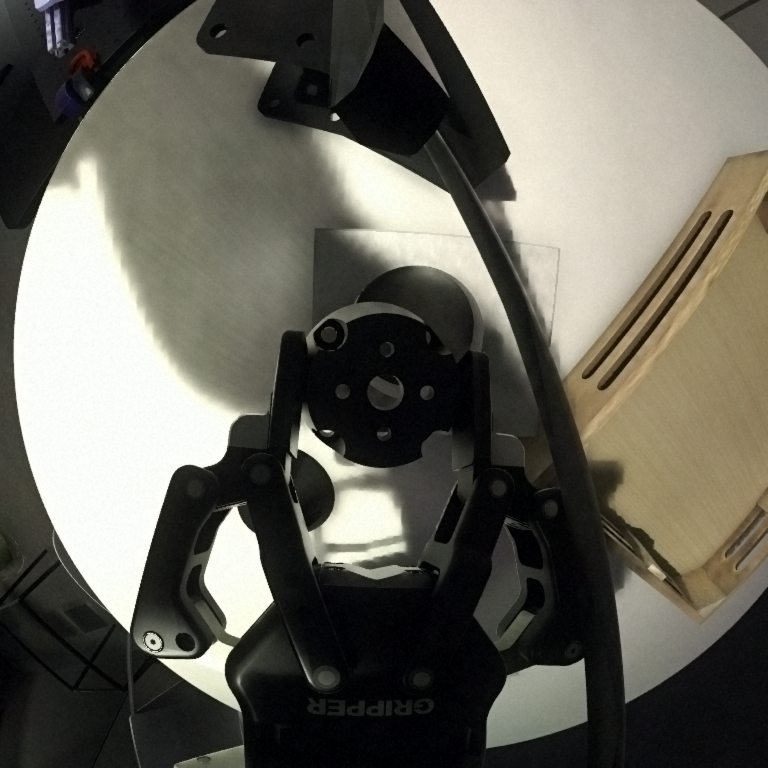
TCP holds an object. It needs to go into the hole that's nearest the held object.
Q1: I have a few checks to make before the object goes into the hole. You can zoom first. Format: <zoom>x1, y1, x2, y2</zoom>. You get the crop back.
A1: <zoom>200, 160, 560, 520</zoom>
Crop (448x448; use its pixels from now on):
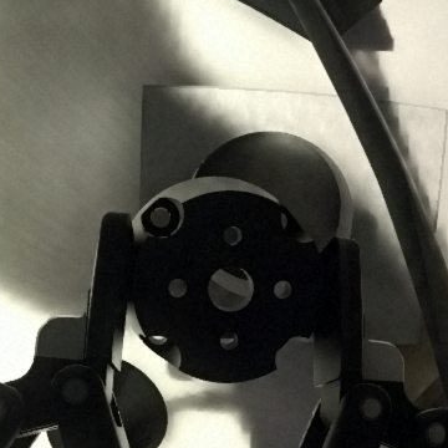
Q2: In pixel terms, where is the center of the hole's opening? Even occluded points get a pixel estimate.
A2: (269, 217)
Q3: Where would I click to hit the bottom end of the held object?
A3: (215, 275)
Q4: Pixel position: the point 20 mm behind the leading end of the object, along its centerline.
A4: (222, 282)
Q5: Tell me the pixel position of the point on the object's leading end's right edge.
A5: (310, 274)
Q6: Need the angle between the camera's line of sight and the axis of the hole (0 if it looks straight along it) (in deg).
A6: 11
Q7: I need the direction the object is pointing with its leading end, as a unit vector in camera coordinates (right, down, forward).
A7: [-0.13, -0.09, 0.99]
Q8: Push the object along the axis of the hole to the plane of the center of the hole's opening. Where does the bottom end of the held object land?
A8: (218, 252)
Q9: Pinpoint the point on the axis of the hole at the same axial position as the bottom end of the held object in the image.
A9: (276, 235)
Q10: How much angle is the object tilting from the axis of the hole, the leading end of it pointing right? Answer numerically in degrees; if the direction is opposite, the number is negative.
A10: -8
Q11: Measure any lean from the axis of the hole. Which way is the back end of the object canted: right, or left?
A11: It's canted right.
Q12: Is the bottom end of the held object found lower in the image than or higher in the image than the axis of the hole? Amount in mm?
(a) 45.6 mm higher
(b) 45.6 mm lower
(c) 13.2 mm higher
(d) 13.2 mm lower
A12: d
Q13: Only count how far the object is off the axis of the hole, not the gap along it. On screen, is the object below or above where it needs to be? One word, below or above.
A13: below
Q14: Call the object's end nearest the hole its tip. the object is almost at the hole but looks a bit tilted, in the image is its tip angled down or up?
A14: its tip is angled down.
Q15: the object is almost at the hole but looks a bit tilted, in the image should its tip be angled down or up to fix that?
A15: its tip should be angled up.
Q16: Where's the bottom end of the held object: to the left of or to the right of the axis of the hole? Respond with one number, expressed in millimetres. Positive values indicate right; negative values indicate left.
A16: -18.8
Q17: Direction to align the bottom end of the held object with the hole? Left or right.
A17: right
